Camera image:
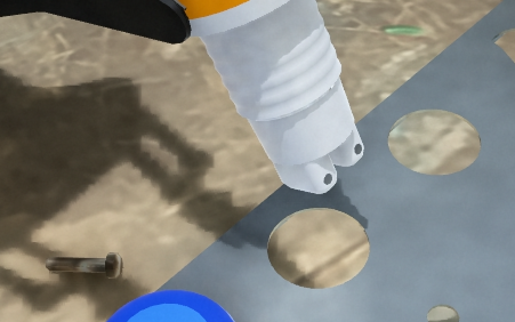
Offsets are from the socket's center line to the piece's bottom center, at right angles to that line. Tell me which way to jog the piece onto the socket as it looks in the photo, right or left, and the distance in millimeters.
Left, 2 millimeters
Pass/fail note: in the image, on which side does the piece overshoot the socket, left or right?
Right
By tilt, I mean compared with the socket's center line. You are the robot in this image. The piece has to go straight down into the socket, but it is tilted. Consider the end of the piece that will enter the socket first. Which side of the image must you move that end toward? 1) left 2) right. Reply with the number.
1
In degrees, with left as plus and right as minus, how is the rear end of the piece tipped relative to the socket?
+19.6°
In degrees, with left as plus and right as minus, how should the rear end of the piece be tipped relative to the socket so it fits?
-19.6°
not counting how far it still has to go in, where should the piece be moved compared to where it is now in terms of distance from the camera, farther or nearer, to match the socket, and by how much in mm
nearer, 4 mm
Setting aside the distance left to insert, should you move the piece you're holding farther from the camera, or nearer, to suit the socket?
Nearer
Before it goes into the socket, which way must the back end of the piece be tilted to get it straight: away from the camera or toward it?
The back end must be tilted 14.1° toward the camera.
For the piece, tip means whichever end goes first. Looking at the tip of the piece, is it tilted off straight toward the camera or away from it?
Toward
